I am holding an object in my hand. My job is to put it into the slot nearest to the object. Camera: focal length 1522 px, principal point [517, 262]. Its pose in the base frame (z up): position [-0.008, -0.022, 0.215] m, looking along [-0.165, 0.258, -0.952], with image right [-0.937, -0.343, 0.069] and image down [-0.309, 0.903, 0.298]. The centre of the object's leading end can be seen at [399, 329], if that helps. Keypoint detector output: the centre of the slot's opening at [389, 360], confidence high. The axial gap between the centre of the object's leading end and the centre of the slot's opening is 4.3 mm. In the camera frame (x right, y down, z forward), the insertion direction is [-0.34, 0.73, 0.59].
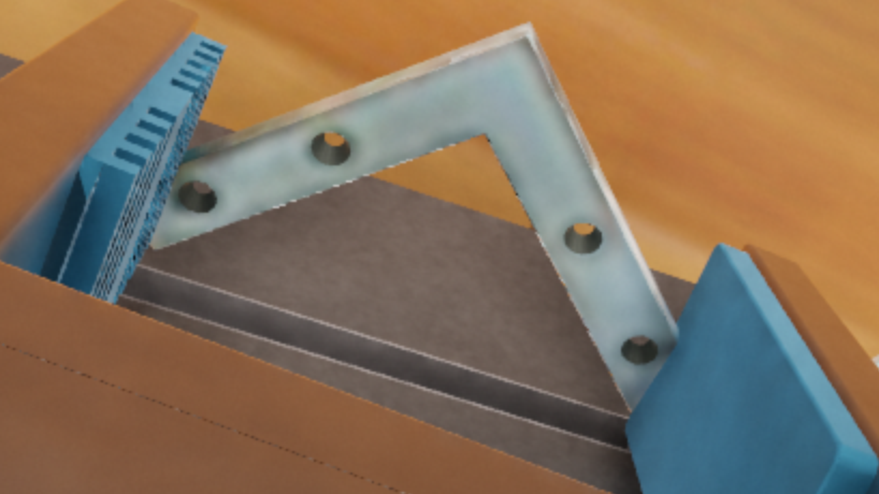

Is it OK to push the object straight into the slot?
Yes. It's lined up and straight, so push it straight in.

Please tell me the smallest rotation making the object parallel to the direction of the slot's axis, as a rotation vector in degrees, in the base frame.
[-2, 0, 0]

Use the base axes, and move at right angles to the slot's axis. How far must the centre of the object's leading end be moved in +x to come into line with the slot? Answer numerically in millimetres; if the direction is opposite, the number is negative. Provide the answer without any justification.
-0.3

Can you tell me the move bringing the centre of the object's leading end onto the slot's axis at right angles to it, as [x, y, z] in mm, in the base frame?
[-0.3, 0.0, 0.0]

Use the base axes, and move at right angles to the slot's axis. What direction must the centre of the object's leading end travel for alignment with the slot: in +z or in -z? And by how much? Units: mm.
0.0 mm

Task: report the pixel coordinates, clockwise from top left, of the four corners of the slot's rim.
[128, 263], [641, 423], [641, 454], [115, 292]

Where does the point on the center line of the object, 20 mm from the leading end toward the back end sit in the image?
[468, 167]

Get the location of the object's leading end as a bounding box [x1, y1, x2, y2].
[141, 236, 640, 417]

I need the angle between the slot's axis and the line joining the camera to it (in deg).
48

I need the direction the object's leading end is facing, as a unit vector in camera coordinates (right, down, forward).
[-0.35, 0.74, 0.57]

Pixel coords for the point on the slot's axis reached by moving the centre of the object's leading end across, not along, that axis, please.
[402, 329]

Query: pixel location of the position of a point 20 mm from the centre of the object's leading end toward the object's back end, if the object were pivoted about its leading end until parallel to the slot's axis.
[466, 171]

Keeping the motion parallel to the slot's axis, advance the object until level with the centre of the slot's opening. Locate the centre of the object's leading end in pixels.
[386, 359]

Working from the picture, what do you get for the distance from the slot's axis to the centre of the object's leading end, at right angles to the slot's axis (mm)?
0.3
